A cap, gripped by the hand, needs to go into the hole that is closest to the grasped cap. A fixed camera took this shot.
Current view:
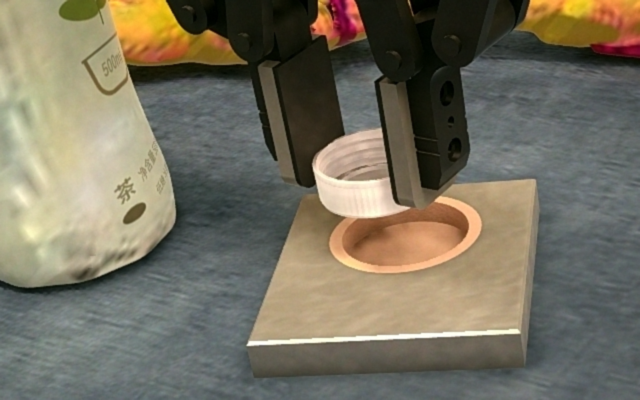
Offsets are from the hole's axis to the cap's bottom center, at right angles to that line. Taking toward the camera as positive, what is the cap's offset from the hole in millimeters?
7.3 mm
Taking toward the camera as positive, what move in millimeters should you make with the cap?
-7.3 mm
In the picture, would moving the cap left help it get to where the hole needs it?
No
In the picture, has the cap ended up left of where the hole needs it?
Yes
